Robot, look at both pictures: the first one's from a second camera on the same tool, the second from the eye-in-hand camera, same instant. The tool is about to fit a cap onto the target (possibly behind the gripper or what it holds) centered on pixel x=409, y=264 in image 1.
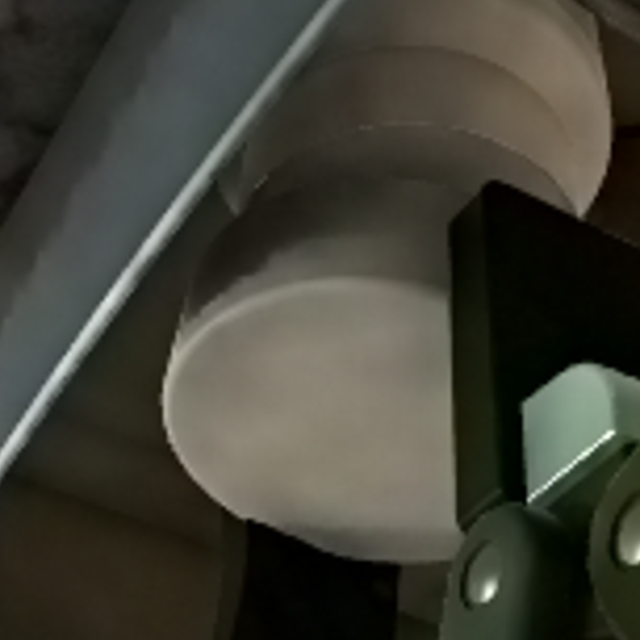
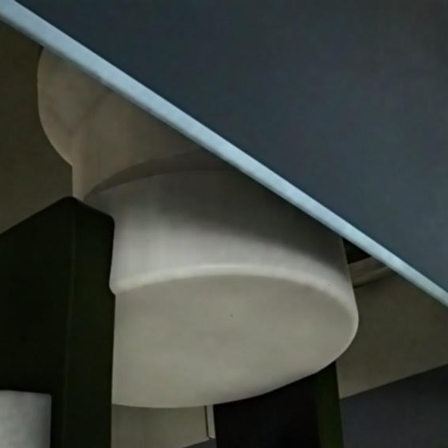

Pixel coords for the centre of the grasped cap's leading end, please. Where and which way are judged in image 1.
(392, 334)

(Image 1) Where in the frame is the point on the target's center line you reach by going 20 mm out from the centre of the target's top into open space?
(408, 397)

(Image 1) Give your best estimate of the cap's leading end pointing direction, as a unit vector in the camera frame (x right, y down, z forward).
[0.14, -0.77, 0.62]

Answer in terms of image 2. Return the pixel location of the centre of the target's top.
(201, 222)

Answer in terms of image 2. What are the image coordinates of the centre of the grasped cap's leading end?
(192, 261)

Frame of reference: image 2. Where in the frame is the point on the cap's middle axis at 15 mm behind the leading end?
(201, 348)

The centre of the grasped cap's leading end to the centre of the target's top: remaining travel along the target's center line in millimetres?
8.2 mm

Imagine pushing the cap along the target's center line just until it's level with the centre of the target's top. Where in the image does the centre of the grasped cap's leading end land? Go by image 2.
(188, 215)

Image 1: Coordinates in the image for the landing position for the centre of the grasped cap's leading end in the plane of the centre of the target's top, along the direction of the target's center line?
(393, 282)

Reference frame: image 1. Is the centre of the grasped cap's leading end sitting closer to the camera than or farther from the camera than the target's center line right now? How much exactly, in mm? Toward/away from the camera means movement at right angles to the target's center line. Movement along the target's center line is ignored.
farther, 2.9 mm

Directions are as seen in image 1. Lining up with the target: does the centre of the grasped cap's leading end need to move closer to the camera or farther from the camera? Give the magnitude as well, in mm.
closer, 2.9 mm

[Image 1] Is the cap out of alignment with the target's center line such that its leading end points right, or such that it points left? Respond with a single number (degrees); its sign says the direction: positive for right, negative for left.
4

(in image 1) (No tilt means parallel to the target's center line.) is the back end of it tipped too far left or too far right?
left

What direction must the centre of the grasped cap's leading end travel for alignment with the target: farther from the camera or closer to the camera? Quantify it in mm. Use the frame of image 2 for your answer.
farther, 2.8 mm

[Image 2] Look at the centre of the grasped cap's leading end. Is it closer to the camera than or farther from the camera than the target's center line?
closer
